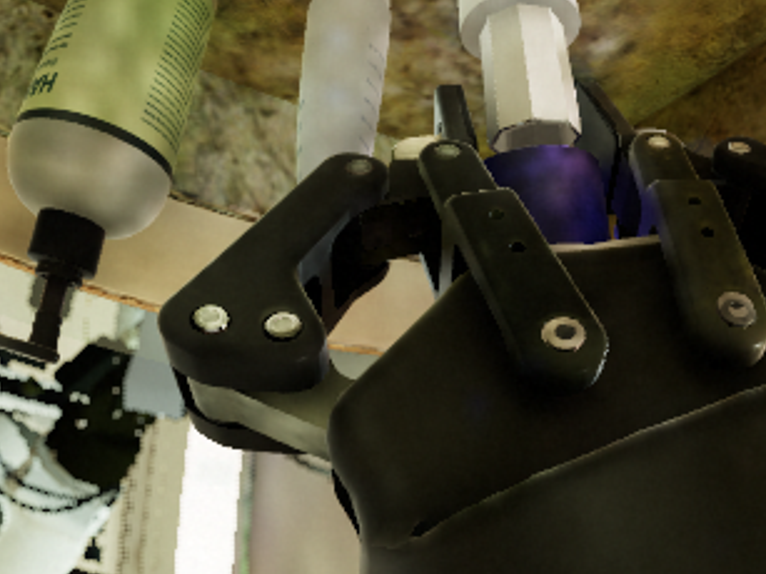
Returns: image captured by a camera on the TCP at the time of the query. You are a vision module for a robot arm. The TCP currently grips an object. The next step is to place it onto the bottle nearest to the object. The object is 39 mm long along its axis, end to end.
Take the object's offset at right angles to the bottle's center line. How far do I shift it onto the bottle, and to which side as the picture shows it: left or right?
2 mm to the right
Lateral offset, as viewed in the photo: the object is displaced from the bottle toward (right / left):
Left
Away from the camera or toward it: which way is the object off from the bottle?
away
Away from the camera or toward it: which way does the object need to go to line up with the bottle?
toward
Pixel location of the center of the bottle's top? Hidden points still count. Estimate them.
(535, 141)
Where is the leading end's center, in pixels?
(531, 177)
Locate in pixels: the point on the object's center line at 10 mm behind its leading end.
(535, 213)
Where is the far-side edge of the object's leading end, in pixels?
(534, 203)
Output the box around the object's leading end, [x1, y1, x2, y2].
[462, 143, 599, 205]
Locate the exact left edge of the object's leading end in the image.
(463, 186)
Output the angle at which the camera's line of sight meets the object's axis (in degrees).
65°
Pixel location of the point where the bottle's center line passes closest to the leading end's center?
(538, 165)
